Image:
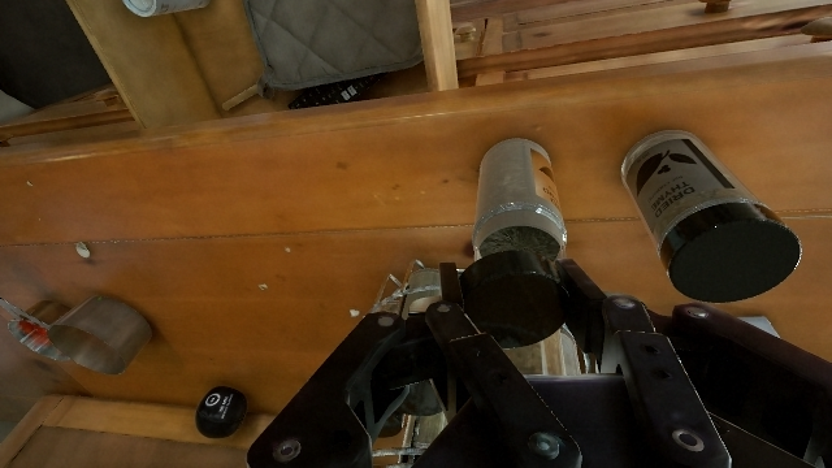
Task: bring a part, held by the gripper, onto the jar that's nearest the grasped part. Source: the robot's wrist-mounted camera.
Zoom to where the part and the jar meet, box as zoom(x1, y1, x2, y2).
zoom(420, 190, 610, 380)
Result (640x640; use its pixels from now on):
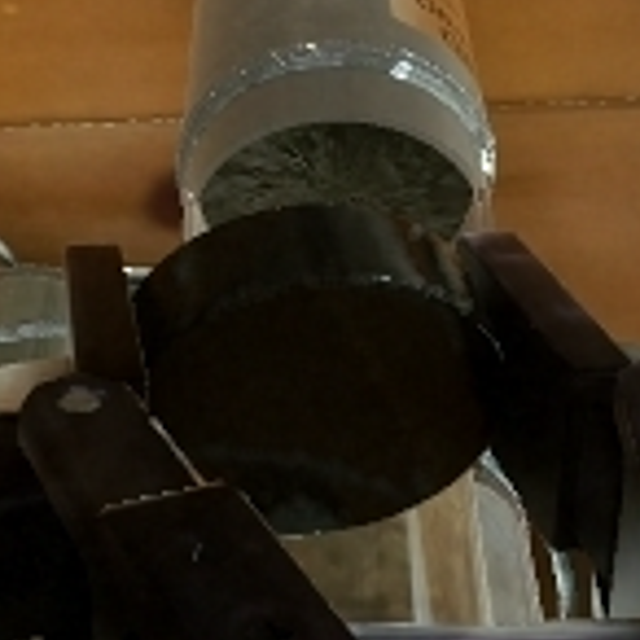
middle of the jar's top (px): x=334, y=236
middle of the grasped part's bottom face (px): x=295, y=341
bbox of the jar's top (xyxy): [182, 112, 493, 344]
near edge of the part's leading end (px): x=290, y=203
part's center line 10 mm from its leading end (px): x=311, y=402
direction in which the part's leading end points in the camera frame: [0.01, -0.59, 0.81]
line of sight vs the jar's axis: 40°
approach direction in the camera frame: [0.18, -0.59, 0.78]
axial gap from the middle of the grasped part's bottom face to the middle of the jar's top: 18.8 mm
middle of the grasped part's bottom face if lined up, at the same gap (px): x=339, y=336
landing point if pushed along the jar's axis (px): x=294, y=242

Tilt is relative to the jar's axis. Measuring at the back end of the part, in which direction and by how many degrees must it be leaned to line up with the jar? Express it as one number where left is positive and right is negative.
+10°

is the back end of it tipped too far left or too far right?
right

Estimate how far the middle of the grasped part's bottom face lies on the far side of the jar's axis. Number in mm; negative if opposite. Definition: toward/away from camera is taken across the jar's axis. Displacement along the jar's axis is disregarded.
0.9
